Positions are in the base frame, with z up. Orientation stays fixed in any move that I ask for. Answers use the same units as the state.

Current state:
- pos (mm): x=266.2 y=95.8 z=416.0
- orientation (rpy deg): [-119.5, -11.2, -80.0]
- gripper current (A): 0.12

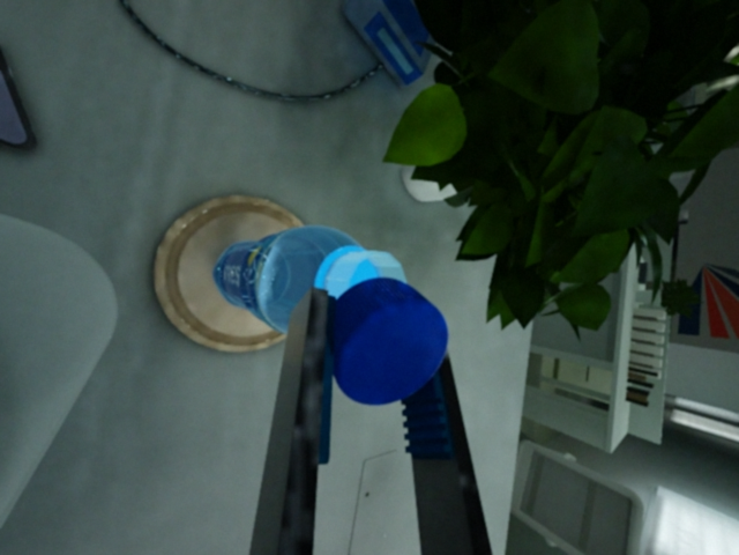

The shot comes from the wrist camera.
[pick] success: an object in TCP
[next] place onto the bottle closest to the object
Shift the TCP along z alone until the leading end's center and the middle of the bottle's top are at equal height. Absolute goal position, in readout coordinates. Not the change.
x=266.2 y=95.8 z=406.2
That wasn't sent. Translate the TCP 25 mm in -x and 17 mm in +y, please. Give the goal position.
x=241.2 y=112.8 z=416.0
